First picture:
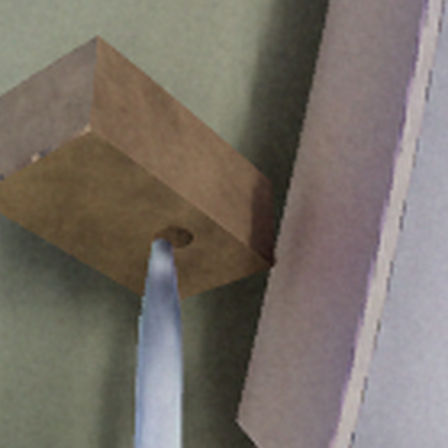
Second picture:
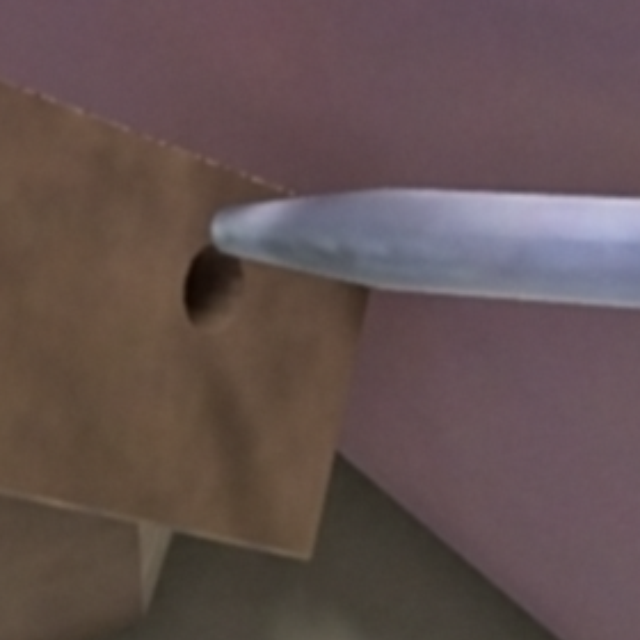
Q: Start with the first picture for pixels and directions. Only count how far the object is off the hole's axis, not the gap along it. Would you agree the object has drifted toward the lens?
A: Yes

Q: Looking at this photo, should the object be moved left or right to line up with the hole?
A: It should be moved right.

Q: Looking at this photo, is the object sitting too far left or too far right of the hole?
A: It's sitting too far left.

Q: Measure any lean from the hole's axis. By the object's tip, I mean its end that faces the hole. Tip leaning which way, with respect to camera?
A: Away from the camera.

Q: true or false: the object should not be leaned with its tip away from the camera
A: true

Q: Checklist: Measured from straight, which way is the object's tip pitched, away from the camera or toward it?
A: The tip is pitched 6° away from the camera.
